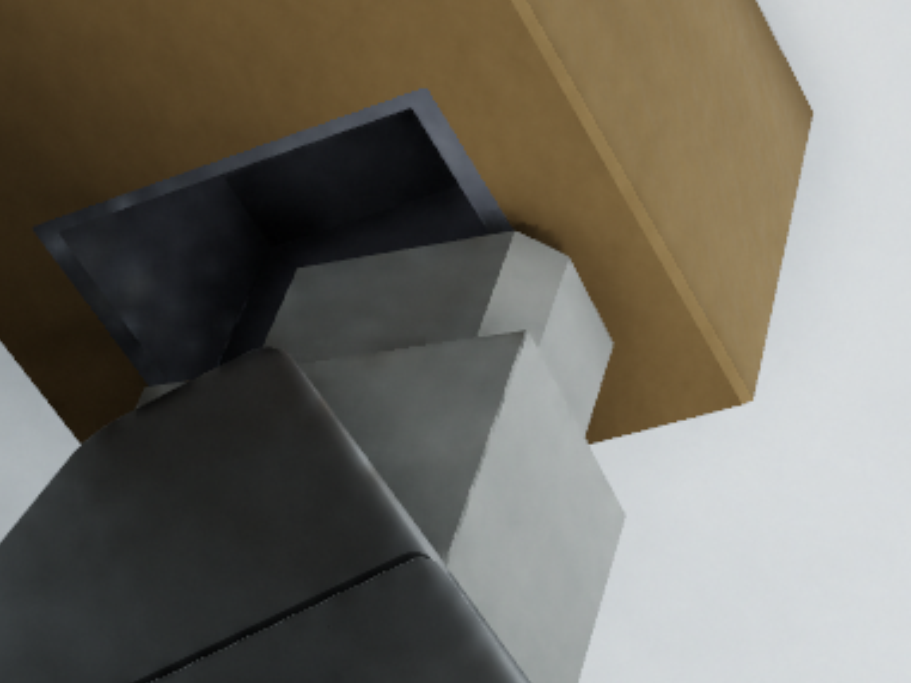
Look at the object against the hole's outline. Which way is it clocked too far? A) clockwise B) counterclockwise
A
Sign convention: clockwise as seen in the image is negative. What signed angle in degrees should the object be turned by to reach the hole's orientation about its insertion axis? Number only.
6
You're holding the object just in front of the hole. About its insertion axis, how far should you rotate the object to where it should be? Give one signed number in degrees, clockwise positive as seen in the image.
-6°
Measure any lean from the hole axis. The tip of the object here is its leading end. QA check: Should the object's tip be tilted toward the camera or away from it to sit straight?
The tip should be tilted 5° away from the camera.
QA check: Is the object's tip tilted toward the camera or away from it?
The tip is tilted 5° toward the camera.
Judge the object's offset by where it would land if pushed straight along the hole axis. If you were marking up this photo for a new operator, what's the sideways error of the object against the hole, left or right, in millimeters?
Right, 7.4 mm
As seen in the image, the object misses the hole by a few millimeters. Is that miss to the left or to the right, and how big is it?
To the right, 7.4 mm
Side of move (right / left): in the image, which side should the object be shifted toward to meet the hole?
Left
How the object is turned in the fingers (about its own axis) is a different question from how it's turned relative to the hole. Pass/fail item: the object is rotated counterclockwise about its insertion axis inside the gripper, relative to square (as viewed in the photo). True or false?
False
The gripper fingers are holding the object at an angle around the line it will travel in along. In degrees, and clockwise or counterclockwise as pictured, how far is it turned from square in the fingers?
6 degrees, clockwise
